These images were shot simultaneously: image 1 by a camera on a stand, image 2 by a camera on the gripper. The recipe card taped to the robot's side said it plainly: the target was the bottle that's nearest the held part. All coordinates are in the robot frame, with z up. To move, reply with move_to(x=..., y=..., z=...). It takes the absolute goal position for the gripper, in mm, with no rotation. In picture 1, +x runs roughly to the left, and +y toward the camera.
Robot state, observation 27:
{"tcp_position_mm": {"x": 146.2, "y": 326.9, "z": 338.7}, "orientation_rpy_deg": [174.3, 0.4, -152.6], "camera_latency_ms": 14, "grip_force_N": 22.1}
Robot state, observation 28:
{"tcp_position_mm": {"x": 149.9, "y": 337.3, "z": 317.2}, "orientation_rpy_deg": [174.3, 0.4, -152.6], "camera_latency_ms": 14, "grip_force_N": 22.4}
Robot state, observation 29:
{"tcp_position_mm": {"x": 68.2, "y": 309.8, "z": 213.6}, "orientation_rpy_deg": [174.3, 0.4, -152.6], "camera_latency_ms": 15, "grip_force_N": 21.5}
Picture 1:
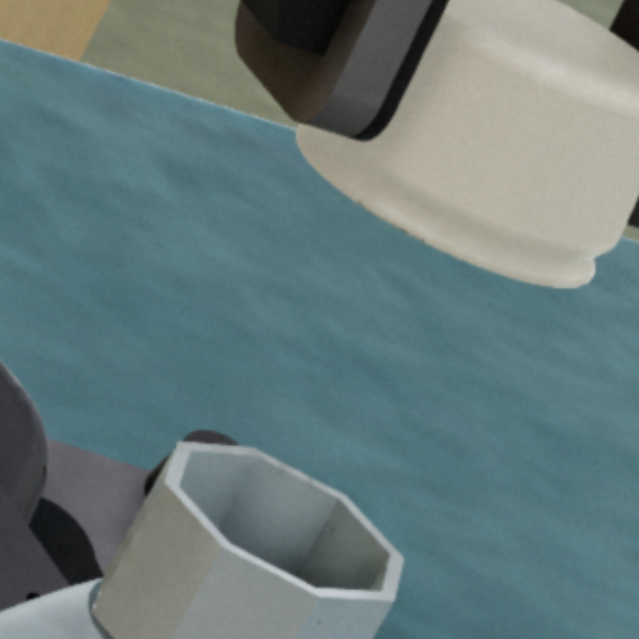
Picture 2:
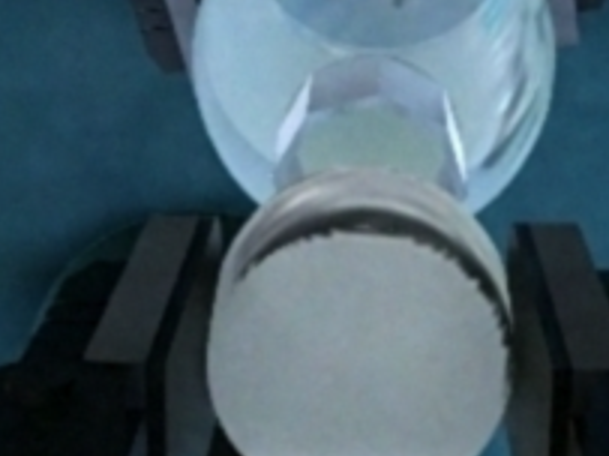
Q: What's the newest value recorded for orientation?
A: [174.3, 0.4, -152.6]
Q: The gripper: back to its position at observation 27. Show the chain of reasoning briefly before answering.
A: Now at {"x": 68.2, "y": 309.8, "z": 213.6}
Move by {"x": 78.0, "y": 17.1, "z": 125.1}
x: 68.2 + 78.0 = 146.2
y: 309.8 + 17.1 = 326.9
z: 213.6 + 125.1 = 338.7
Answer: move_to(x=146.2, y=326.9, z=338.7)
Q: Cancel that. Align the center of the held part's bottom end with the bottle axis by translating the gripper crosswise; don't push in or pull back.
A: move_to(x=66.8, y=312.0, z=213.6)
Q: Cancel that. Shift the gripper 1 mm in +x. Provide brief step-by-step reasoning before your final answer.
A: Now at {"x": 68.2, "y": 309.8, "z": 213.6}
Move by {"x": 1.0, "y": 0.0, "z": 0.0}
x: 68.2 + 1.0 = 69.2
y: 309.8 + 0.0 = 309.8
z: 213.6 + 0.0 = 213.6
Answer: move_to(x=69.2, y=309.8, z=213.6)
